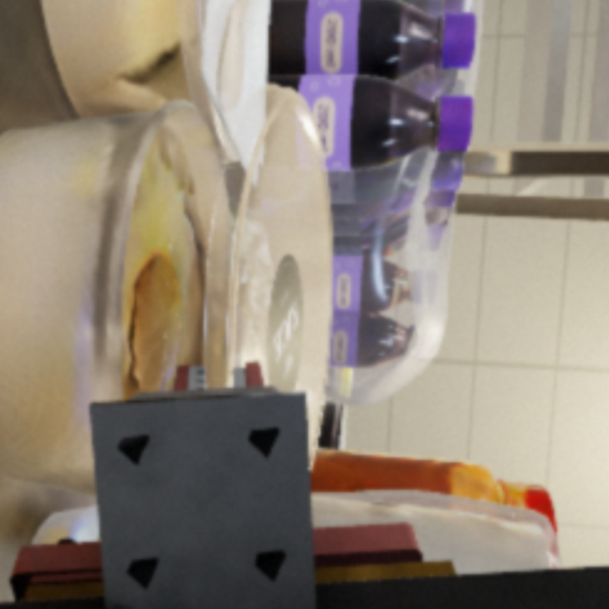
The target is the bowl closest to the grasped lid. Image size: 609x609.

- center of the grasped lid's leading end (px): x=276, y=318
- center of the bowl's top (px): x=190, y=314
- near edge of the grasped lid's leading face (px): x=203, y=315
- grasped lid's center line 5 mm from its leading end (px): x=291, y=319
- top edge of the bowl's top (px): x=199, y=107
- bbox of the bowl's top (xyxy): [118, 102, 233, 516]
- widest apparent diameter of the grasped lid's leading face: 459 px
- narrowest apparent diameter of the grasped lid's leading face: 114 px
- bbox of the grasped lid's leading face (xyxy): [203, 83, 319, 542]
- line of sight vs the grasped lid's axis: 76°
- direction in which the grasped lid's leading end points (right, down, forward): [-0.96, -0.06, 0.26]
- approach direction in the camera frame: [-0.98, -0.06, 0.17]
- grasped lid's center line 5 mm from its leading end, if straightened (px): x=291, y=319
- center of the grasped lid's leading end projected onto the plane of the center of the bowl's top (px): x=184, y=314
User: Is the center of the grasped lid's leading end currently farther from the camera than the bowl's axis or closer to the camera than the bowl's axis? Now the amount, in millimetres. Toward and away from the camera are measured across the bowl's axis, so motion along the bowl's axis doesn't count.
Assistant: Can't tell exactly from this view: probably between 17.0 mm closer and 3.0 mm closer. A closer look or another angle would help.
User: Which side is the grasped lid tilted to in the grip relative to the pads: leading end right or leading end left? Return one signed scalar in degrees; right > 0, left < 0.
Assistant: -72
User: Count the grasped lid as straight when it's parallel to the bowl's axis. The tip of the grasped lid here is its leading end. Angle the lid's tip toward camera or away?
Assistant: toward
